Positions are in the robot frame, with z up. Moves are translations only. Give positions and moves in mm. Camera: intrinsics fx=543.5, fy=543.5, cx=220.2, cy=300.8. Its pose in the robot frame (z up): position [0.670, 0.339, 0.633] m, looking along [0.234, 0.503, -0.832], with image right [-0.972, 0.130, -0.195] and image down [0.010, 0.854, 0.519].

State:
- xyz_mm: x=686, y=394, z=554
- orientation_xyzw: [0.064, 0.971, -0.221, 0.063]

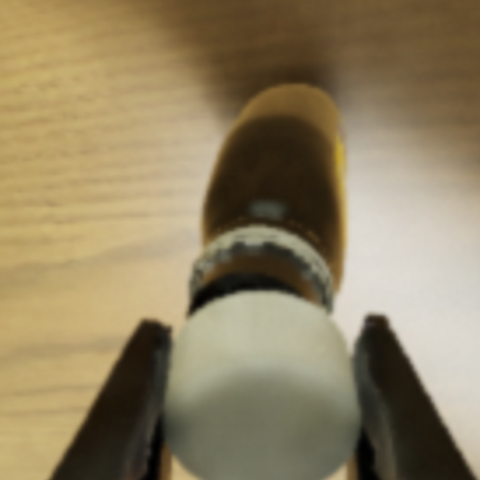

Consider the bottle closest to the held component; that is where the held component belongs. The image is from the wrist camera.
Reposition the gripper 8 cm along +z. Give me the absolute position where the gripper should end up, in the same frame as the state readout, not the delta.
x=686, y=394, z=634
